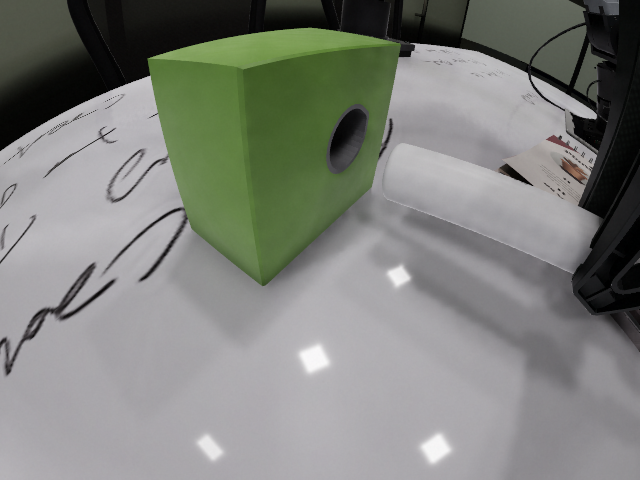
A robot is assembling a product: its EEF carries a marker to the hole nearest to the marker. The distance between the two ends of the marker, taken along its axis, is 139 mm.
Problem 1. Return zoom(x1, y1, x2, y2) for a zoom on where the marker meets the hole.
zoom(280, 50, 590, 360)
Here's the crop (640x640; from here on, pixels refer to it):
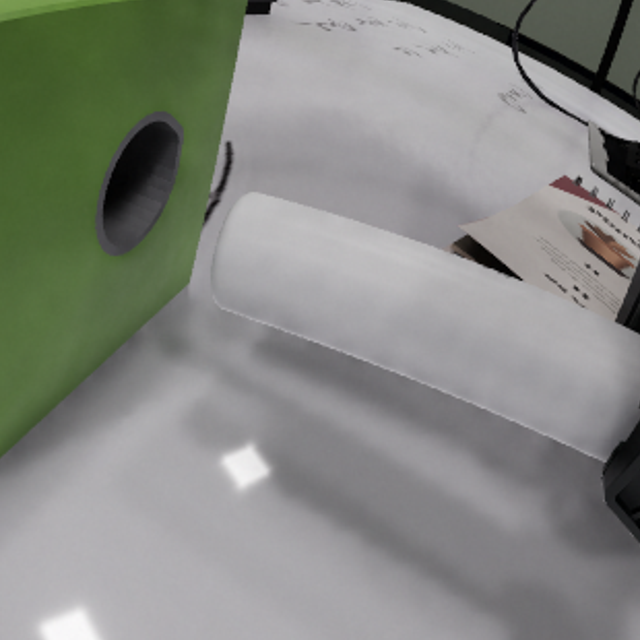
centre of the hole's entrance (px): (143, 182)
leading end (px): (230, 248)
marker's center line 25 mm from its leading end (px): (404, 306)
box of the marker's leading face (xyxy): [205, 189, 252, 305]
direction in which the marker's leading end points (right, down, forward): [-0.83, -0.36, 0.44]
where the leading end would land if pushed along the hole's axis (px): (160, 216)
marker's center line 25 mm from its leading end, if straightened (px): (394, 331)

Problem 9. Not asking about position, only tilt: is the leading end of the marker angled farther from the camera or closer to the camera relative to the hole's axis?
farther

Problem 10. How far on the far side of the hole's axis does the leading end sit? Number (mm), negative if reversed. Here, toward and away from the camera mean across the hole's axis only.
+9.7

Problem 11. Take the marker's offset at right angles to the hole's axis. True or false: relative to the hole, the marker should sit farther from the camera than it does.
False

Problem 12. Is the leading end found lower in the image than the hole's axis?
yes

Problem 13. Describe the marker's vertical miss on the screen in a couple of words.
Too far down

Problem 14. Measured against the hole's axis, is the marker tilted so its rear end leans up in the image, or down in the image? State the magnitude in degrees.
8° up

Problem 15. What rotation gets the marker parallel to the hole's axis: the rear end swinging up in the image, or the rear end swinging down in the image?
down
